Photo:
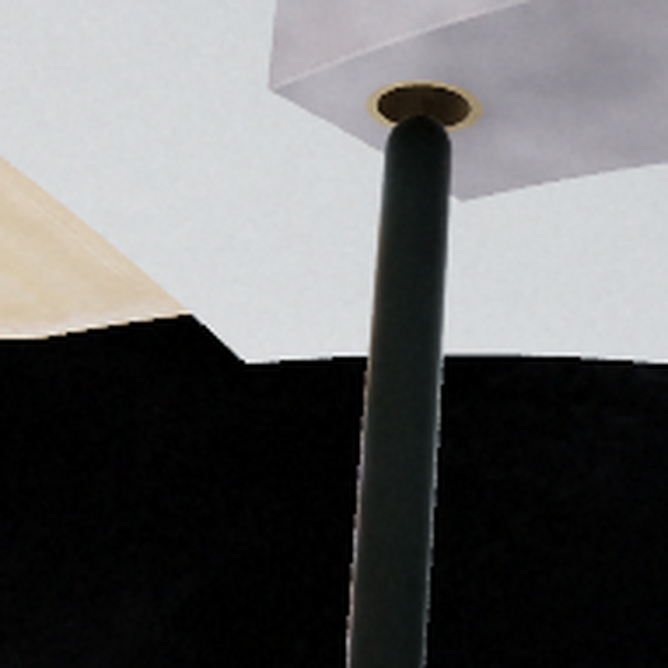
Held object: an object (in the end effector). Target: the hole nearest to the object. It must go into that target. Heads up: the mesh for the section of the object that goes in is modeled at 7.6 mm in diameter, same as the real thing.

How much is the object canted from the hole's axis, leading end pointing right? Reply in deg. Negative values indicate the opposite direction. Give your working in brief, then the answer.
Leading end at [420, 118]
50 mm back along its center line: [398, 454]
If it were straight, that would be at [402, 486]
The difference has a component of 4.9 px left
At about 9.74 px/mm, that's 4.9 / 9.74 = 0.5 mm
Its tail end leans asin(0.5 / 50) = 1° that way, so its leading end points right
=> +1

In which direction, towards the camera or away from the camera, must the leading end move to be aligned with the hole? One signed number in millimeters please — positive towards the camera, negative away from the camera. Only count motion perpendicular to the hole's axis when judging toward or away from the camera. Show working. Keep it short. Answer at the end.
Leading end at [420, 118], hole at [423, 107]
Gap along the axis ≈ 0.5 mm
Pushed straight in, it lands at [420, 115]
Its miss has a component of 8.5 px away from the camera
Scale that way ≈ 4.15 px/mm
Offset = 8.5 / 4.15 = 2.0 mm
=> +2.0

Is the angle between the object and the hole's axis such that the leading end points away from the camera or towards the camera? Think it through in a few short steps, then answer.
If it were straight, the object would be seen about 57° from end-on
It's seen about 45° from end-on
Its tail end leans 57 - 45 = 12° towards the camera, so its leading end points away from the camera
=> Away

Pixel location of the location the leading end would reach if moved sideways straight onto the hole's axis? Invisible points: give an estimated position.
[423, 110]
